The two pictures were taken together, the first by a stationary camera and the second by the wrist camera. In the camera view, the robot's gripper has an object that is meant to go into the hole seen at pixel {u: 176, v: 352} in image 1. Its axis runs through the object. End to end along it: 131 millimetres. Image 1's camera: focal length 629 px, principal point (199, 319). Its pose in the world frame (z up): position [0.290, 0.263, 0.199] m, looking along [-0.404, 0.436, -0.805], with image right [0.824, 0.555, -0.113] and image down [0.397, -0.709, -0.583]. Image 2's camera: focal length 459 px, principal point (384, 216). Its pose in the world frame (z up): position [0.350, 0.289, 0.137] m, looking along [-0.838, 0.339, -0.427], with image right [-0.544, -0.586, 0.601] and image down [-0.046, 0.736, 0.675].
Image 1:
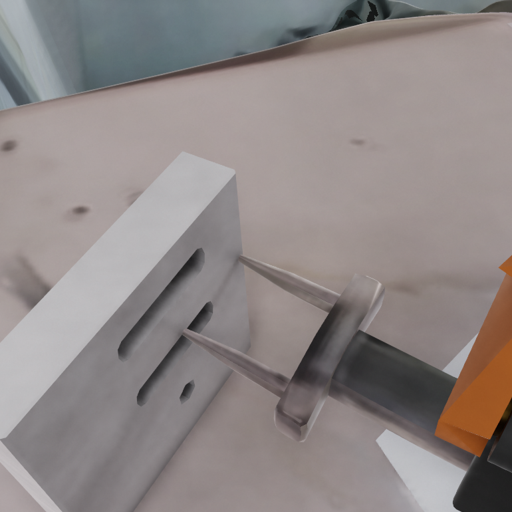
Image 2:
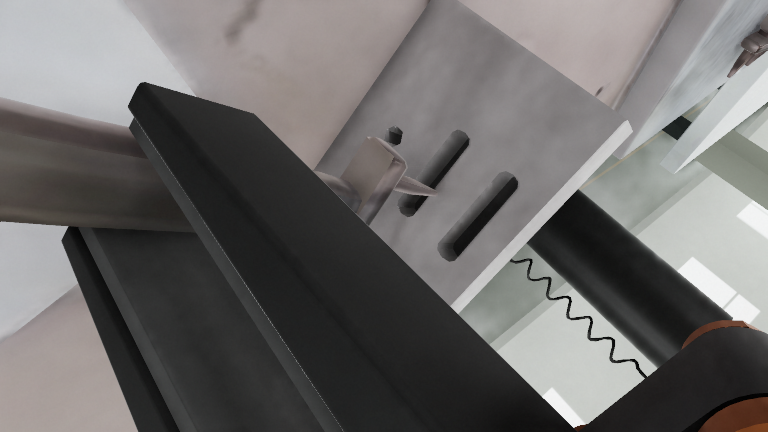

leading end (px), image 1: (212, 292)
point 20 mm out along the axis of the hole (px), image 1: (252, 390)
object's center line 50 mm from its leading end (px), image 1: (416, 396)
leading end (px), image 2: (410, 224)
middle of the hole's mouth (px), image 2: (432, 174)
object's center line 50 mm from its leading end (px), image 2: (281, 205)
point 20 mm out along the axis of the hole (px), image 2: (396, 165)
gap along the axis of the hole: 0.3 mm
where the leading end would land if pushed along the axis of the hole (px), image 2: (411, 224)
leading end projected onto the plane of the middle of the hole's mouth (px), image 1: (211, 292)

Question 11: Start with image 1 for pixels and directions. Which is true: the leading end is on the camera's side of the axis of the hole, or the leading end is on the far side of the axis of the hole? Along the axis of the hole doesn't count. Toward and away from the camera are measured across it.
far side

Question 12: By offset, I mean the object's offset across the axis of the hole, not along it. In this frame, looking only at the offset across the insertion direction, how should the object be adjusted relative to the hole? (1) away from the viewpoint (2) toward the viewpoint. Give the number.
2

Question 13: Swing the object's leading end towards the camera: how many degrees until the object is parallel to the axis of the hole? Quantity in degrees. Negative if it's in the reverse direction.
-4

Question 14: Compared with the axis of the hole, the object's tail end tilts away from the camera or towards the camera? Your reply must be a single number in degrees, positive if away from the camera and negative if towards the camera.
4

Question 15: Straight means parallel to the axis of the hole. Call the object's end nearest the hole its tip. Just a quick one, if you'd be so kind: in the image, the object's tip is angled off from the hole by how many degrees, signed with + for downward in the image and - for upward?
-2°
